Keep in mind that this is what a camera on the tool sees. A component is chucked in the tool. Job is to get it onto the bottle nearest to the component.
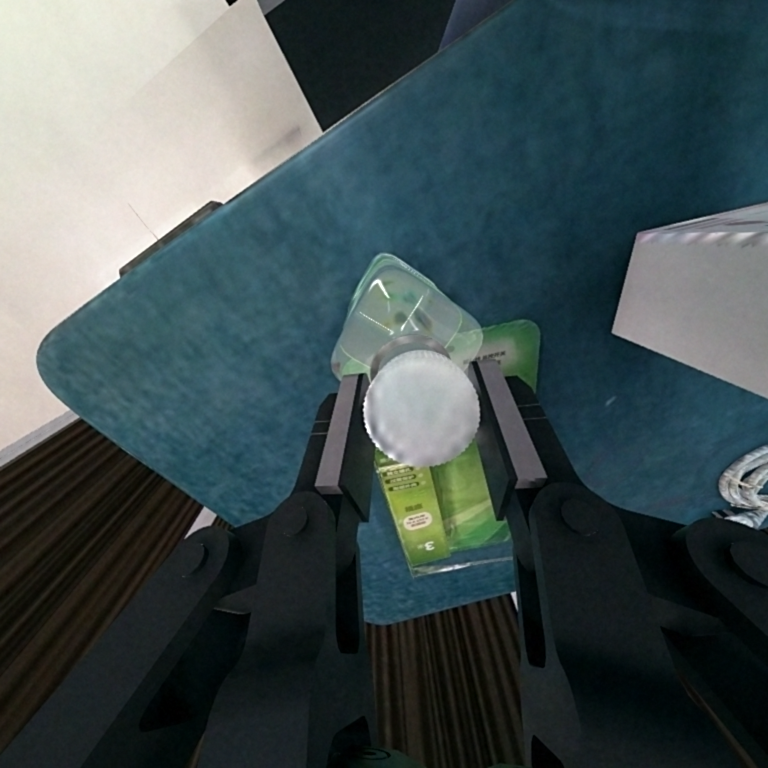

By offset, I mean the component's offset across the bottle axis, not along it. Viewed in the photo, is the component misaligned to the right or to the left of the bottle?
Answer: Right

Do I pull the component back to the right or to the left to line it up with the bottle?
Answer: left

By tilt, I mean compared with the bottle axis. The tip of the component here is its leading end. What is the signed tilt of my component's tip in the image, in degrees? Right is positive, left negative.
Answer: 4°

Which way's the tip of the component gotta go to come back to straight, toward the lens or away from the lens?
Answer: Toward
